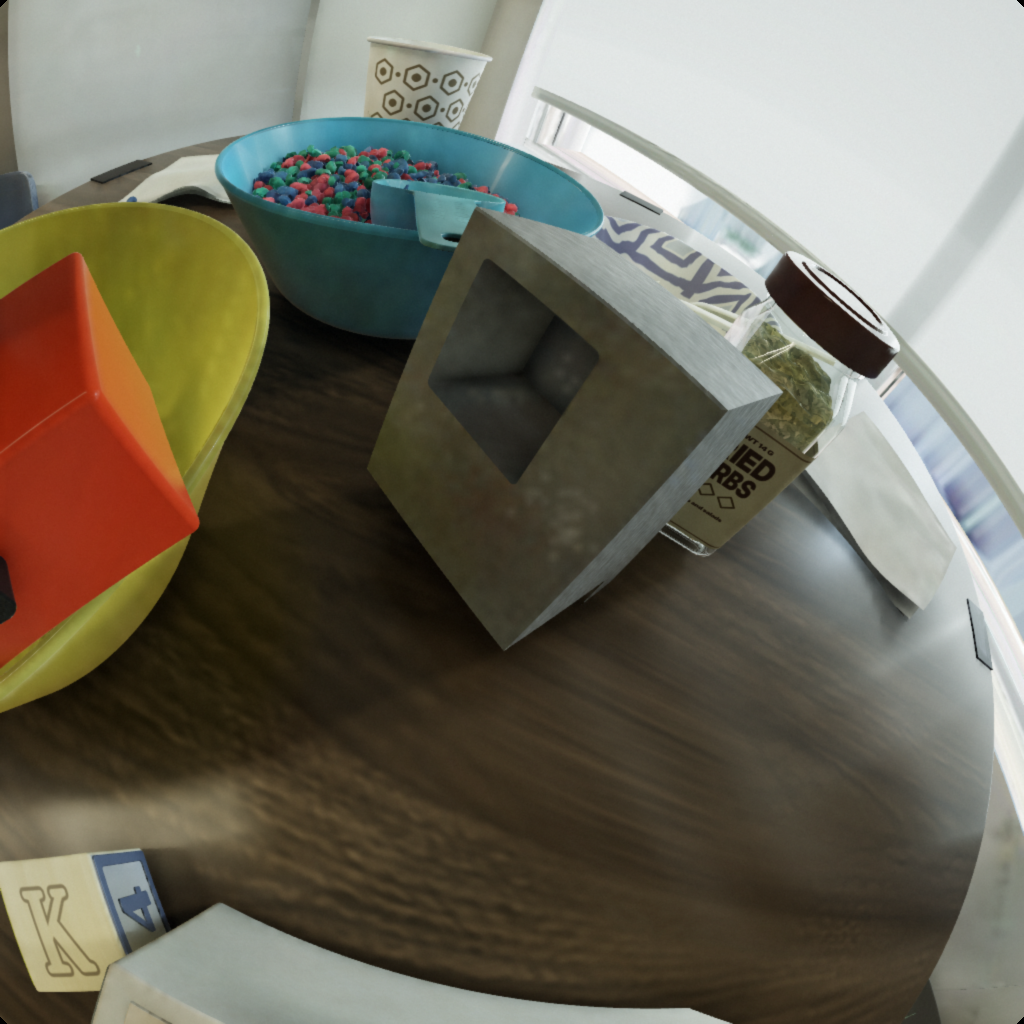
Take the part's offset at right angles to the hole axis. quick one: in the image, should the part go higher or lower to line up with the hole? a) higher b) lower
b
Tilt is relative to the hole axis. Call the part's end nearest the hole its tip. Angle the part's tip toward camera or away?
away
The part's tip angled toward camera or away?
toward
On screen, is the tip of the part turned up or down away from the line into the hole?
up
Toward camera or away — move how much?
5.7 mm toward the camera.
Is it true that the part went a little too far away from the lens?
Yes
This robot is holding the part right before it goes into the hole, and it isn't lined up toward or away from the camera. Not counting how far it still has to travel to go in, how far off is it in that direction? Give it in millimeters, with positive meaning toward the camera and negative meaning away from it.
-5.7 mm
